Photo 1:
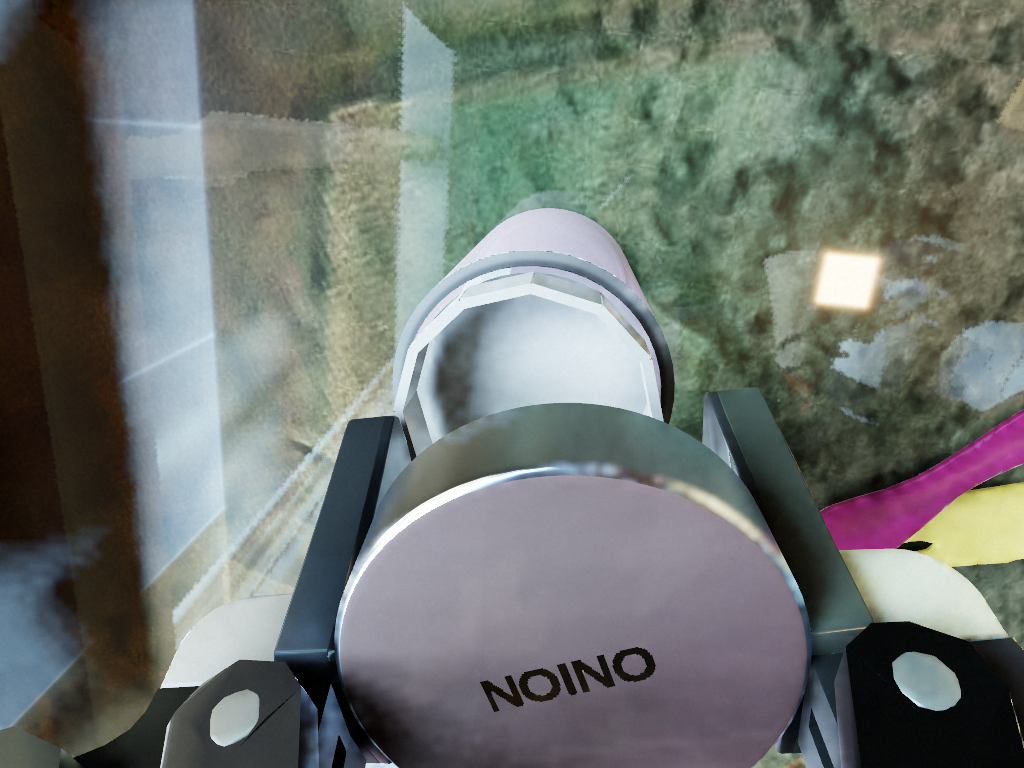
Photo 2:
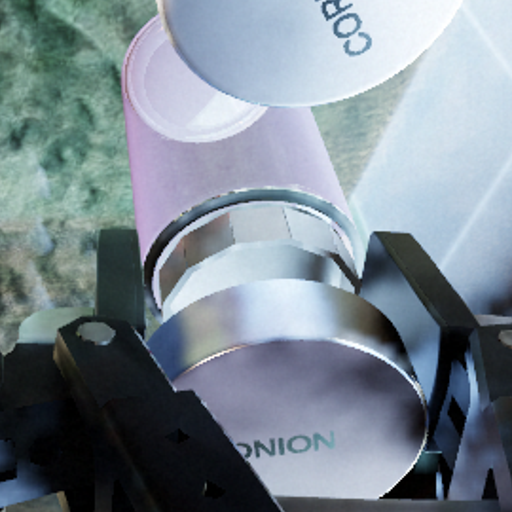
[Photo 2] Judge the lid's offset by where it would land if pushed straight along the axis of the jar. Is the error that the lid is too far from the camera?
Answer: No
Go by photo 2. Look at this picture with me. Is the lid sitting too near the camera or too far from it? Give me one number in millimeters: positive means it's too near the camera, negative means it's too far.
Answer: +10.6 mm
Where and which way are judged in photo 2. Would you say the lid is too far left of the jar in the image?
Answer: Yes
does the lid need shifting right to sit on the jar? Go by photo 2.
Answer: yes
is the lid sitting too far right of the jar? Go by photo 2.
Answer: no
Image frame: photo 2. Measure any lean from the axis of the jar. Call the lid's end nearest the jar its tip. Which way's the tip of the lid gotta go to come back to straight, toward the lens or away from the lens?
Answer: Toward
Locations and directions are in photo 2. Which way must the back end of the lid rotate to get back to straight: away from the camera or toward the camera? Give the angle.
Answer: Away from the camera, 4.9°
